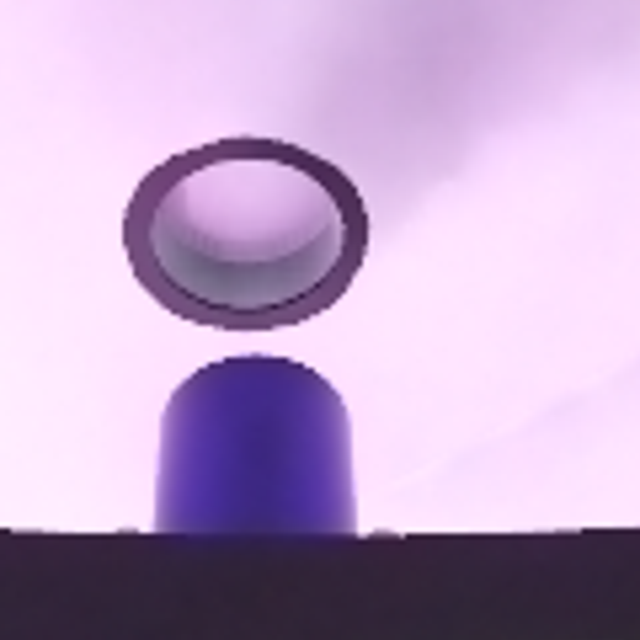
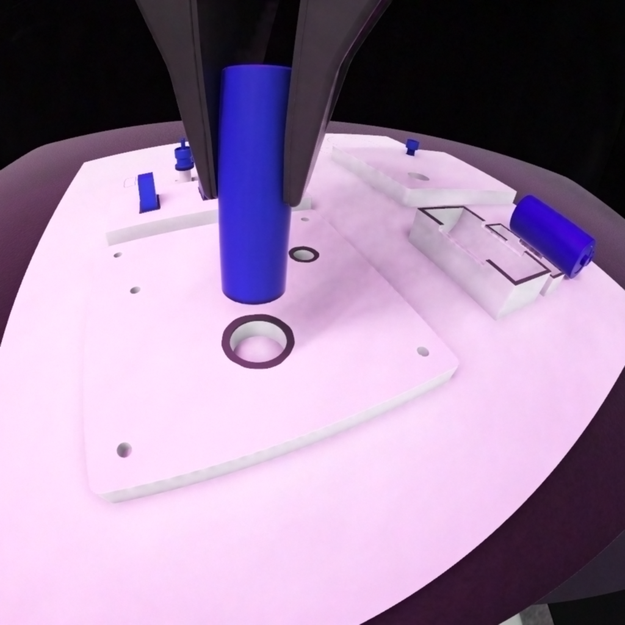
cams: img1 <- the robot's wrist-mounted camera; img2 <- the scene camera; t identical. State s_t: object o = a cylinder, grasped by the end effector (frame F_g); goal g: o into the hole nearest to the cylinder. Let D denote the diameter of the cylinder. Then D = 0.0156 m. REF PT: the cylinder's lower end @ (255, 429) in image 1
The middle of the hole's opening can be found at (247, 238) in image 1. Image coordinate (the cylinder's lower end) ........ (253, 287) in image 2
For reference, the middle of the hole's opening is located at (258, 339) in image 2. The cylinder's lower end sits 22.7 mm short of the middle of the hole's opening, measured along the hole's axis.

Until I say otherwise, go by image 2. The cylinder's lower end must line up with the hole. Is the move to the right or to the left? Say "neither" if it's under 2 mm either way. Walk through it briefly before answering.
Leading end at (253, 287), hole at (258, 339)
Gap along the axis ≈ 22.7 mm
Pushed straight in, it lands at (256, 348)
Its miss has a component of 2.4 px to the left
Scale that way ≈ 3.39 px/mm
Offset = 2.4 / 3.39 = 0.7 mm
Answer: neither
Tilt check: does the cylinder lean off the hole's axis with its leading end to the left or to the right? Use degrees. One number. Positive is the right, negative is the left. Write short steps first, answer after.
Leading end at (253, 287)
30 mm back along its center line: (256, 161)
If it were straight, that would be at (253, 166)
The difference has a component of 3.5 px to the right
At about 5.11 px/mm, that's 3.5 / 5.11 = 0.7 mm
Its tail end leans asin(0.7 / 30) = 1° that way, so its leading end points to the left
Answer: -1
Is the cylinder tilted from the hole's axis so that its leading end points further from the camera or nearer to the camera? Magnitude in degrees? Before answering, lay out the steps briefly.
If it were straight, the cylinder would be seen about 51° from end-on
It's seen about 58° from end-on
Its tail end leans 58 - 51 = 7° further from the camera, so its leading end points nearer to the camera
Answer: nearer, 7°
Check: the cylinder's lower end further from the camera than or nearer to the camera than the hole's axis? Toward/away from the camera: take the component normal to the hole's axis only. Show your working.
Image 2: leading end at (253, 287), hole at (258, 339)
Image 1: leading end at (255, 429), hole at (247, 238)
Let g be the gap along the axis, d the offset away from image 2's camera, and s the offset to the right in image 2
s ≈ -0.7 mm
In image 2 it looks 12.5 mm out along the axis: 0.66 g + 0.75 d = 12.5
In image 1 it looks 16.1 mm out along the axis: 0.58 g - 0.78 d - 0.23 s = 16.1
Solving: g = 22.9 mm, d = -3.4 mm
Answer: nearer
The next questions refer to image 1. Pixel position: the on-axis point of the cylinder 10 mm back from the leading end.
(255, 497)
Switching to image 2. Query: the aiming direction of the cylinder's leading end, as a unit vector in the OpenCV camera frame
[-0.10, 0.80, 0.59]
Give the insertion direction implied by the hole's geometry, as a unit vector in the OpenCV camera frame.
[-0.10, 0.73, 0.68]
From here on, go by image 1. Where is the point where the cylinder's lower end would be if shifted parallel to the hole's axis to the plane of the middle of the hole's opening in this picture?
(251, 269)
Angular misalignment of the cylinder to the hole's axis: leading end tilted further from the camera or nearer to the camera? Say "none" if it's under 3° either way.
further
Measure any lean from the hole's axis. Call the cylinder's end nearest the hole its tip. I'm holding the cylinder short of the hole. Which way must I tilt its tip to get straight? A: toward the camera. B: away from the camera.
A
